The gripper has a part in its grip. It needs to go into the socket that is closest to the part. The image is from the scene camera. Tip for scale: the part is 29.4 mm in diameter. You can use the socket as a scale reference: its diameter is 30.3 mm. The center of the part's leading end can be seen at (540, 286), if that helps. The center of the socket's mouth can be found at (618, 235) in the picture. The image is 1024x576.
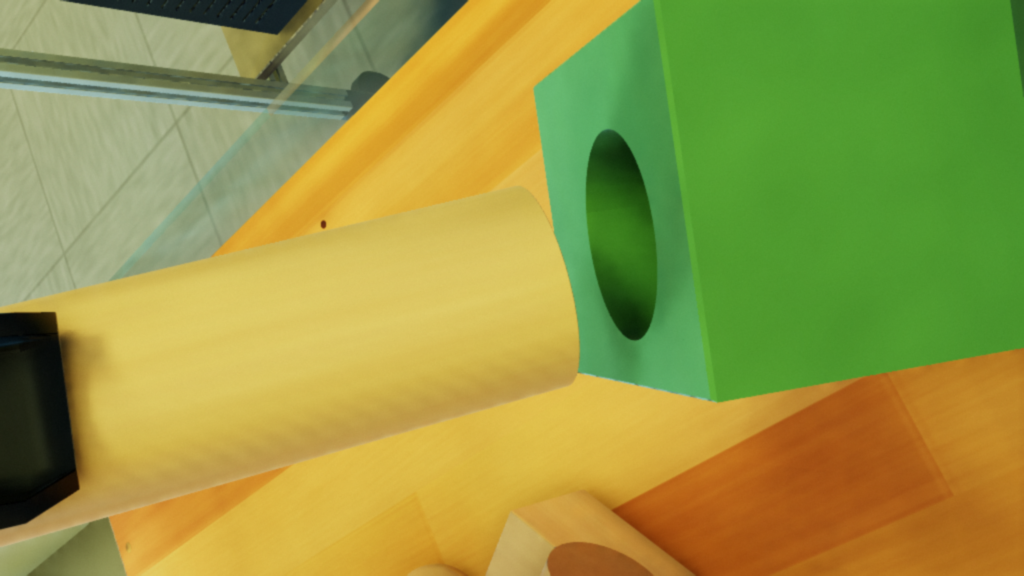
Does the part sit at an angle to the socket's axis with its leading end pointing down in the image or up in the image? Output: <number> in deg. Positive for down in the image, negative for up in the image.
-6

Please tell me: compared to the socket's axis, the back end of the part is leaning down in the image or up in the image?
Down

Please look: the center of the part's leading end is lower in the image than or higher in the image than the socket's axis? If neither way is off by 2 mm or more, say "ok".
Lower

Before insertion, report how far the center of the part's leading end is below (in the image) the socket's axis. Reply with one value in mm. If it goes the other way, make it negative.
+6

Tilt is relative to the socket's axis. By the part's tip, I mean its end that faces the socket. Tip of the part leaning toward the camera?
No

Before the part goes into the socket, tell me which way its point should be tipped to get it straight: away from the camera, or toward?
Toward

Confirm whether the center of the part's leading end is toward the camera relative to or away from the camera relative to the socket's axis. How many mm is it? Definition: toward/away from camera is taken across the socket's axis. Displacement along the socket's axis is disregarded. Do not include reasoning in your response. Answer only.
Away, 2 mm

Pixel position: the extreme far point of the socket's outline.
(589, 241)

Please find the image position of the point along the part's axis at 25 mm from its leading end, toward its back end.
(370, 330)

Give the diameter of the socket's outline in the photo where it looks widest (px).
213 px

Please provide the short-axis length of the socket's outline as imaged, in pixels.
66 px

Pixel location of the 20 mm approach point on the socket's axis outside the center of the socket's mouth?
(482, 255)

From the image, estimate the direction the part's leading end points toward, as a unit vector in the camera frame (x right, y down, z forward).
[0.94, -0.24, 0.24]

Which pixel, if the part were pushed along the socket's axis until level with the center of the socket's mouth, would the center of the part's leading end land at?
(619, 274)

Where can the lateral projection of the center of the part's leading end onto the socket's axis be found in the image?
(538, 246)
